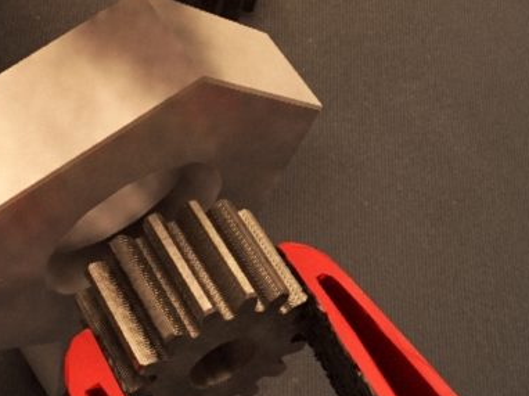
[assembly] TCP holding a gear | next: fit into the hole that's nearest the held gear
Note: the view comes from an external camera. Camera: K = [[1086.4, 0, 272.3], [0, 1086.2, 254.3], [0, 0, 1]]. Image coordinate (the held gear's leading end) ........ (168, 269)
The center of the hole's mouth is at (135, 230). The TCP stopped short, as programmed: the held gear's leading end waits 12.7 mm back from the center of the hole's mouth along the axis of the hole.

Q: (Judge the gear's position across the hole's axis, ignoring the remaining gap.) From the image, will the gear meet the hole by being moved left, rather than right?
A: Yes
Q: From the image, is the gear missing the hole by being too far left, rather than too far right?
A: No
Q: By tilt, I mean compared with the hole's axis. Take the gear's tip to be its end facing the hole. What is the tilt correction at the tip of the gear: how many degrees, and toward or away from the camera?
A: 13° toward the camera
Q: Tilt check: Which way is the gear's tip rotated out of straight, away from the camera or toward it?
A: The tip is rotated 13° away from the camera.
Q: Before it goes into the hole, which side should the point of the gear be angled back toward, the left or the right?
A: It should be angled back toward the left.
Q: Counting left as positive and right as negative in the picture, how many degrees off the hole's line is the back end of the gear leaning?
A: 3°
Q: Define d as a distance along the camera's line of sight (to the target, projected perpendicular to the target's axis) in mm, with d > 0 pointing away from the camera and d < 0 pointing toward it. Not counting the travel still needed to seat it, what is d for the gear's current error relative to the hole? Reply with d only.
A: -3
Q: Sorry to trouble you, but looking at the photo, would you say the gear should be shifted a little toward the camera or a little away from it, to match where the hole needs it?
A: away
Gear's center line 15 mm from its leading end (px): (200, 323)
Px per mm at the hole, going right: 4.7
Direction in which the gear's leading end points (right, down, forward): [-0.48, -0.72, 0.50]
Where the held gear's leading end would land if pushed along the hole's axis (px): (136, 222)
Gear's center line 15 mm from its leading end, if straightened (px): (207, 326)
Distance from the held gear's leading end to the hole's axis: 4 mm
